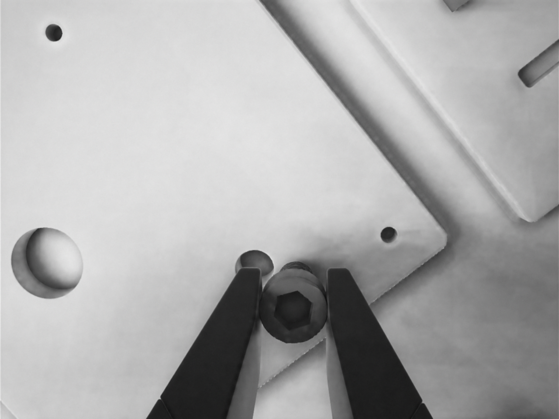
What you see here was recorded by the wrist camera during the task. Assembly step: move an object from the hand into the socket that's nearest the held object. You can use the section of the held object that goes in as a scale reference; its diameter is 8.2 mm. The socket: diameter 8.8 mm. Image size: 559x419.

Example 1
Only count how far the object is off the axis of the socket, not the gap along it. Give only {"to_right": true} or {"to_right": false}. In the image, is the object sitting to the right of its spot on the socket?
{"to_right": true}
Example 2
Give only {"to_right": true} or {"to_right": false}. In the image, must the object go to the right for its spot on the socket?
{"to_right": false}
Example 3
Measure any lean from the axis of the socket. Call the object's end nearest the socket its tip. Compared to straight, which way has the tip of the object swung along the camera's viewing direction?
Away from the camera
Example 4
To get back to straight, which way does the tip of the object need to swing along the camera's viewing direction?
Toward the camera
